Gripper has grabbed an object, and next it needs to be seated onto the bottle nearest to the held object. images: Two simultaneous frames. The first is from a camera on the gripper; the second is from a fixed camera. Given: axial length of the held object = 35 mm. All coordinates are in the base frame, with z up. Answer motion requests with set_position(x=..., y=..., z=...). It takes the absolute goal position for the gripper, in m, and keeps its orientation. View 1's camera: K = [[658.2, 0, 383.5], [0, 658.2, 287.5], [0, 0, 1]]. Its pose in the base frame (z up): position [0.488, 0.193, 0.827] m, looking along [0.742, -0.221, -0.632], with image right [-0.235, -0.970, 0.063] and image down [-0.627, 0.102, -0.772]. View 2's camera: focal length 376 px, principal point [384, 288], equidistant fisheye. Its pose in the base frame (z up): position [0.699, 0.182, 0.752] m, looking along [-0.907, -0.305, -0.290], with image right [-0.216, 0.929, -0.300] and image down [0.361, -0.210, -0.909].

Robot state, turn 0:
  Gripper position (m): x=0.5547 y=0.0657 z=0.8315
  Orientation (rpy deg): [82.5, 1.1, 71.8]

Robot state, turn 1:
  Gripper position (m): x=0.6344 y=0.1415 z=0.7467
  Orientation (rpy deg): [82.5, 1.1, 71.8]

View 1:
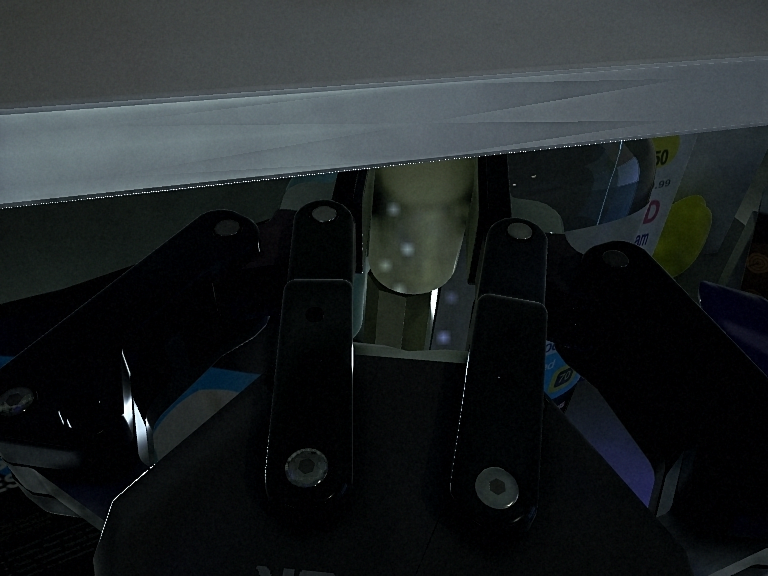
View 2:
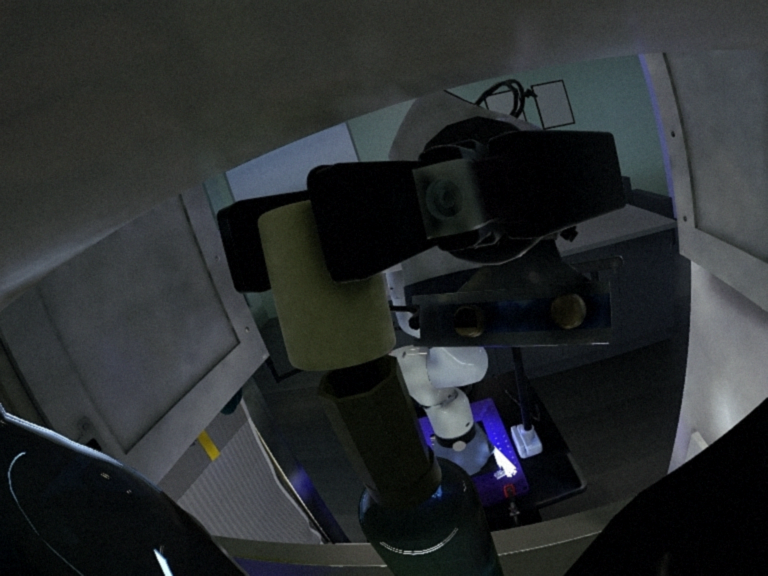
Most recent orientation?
[82.5, 1.1, 71.8]
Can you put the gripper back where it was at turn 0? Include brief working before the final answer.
Now at x=0.6344 y=0.1415 z=0.7467
Move by x=-0.0797 y=-0.0758 z=0.0848
x: 0.6344 - 0.0797 = 0.5547
y: 0.1415 - 0.0758 = 0.0657
z: 0.7467 + 0.0848 = 0.8315
Final answer: set_position(x=0.5547, y=0.0657, z=0.8315)
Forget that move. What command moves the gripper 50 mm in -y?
set_position(x=0.6344, y=0.0915, z=0.7467)
